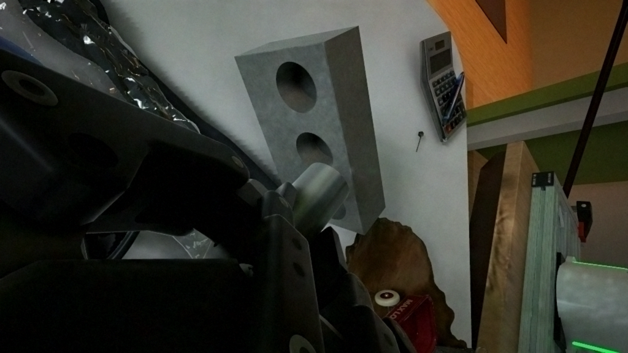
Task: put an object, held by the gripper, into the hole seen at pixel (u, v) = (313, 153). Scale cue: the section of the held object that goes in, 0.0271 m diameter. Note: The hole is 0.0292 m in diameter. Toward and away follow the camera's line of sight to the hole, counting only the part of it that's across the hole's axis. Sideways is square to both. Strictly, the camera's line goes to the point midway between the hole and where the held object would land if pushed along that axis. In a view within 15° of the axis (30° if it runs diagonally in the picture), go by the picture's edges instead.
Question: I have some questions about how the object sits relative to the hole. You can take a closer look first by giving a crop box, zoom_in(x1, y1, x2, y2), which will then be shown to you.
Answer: zoom_in(260, 80, 430, 250)
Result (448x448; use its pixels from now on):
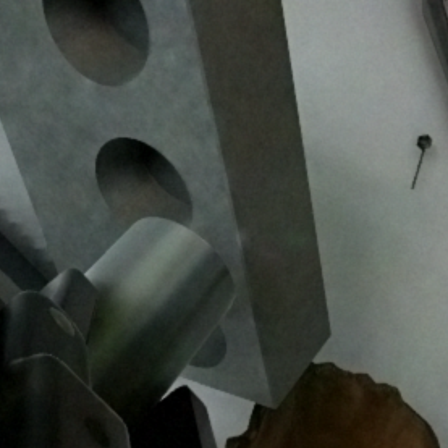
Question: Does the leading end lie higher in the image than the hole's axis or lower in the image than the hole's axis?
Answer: Lower
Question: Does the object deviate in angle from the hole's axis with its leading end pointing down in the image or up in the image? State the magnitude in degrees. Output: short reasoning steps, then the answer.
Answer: Leading end at (181, 265)
30 mm back along its center line: (94, 367)
If it were straight, that would be at (90, 355)
The difference has a component of 12.2 px down in the image
At about 5.3 px/mm, that's 12.2 / 5.3 = 2.3 mm
Its back end leans asin(2.3 / 30) = 4° that way, so its leading end points up in the image
Final answer: Up, 4°
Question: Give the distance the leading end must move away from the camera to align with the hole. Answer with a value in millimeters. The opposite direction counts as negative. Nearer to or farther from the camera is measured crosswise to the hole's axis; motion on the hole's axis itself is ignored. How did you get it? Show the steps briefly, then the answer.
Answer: Leading end at (181, 265), hole at (142, 192)
Gap along the axis ≈ 17.6 mm
Pushed straight in, it lands at (226, 221)
Its miss has a component of 42.8 px toward the camera
Scale that way ≈ 2.8 px/mm
Offset = 42.8 / 2.8 = 15.3 mm
Final answer: 15.3
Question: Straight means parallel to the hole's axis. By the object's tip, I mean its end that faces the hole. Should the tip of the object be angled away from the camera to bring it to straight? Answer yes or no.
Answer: yes
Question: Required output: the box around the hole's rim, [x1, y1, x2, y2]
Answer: [95, 137, 192, 242]
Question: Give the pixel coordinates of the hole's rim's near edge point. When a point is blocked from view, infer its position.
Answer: (170, 162)
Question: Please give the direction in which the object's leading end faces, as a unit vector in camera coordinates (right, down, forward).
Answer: [0.58, -0.64, 0.50]
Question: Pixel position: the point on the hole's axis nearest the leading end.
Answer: (95, 231)
